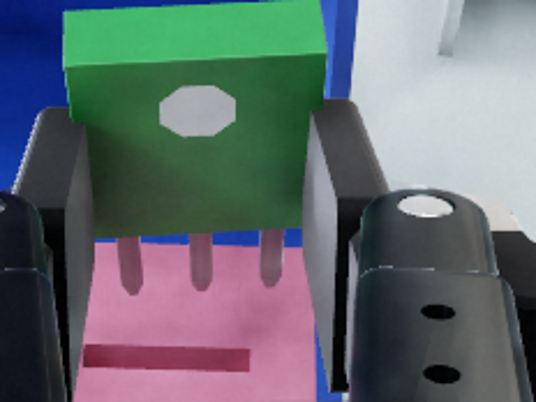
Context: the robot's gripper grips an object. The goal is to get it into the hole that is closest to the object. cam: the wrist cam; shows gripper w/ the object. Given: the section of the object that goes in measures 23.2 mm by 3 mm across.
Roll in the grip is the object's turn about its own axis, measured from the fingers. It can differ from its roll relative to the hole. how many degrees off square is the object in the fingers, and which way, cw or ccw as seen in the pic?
2.5° ccw

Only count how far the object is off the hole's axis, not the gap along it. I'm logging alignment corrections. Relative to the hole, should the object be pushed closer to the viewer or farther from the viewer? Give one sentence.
It should be pushed closer to the viewer.

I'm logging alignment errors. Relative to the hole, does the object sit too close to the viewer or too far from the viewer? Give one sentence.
It sits too far from the viewer.

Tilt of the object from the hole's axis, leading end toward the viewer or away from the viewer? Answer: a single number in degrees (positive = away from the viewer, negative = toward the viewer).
-0.3

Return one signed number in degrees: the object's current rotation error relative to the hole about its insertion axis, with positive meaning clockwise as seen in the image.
-5.6

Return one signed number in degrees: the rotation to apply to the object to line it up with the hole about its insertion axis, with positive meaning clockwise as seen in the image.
5.6

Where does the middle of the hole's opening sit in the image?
(167, 358)

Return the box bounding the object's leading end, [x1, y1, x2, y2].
[127, 279, 276, 298]

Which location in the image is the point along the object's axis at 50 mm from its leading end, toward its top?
(195, 54)

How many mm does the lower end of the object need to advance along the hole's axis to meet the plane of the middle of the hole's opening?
8 mm

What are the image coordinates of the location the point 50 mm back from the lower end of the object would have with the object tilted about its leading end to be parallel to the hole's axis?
(196, 56)
